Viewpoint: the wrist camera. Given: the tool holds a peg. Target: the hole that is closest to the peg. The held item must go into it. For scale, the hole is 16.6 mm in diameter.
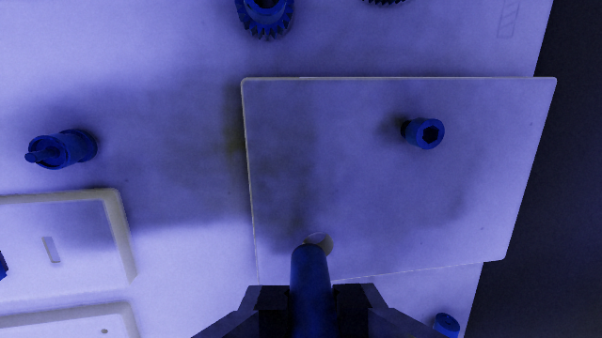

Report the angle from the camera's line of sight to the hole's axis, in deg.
38°

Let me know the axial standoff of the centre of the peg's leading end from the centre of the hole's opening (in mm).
12 mm

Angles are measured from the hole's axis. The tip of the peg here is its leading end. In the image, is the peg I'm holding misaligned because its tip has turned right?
Yes

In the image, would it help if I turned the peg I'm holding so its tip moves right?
No

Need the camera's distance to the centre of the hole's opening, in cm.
12.6 cm

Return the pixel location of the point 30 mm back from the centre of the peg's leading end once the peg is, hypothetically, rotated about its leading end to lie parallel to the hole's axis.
[324, 316]

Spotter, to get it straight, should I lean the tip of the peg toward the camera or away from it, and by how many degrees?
Toward the camera, 3°

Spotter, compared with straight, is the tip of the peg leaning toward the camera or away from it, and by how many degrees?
Away from the camera, 3°

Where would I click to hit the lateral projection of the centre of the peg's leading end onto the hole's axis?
[323, 262]

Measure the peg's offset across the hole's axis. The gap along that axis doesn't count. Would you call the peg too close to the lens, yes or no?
Yes

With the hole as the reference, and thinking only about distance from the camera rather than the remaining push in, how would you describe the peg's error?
Closer to the camera than the target

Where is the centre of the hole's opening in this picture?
[317, 246]

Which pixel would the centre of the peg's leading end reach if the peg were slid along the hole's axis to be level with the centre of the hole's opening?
[304, 242]

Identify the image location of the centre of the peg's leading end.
[308, 257]

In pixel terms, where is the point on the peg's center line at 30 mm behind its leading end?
[311, 316]

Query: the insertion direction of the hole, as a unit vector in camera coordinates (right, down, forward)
[-0.14, -0.29, 0.95]

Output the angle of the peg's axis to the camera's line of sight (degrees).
38°
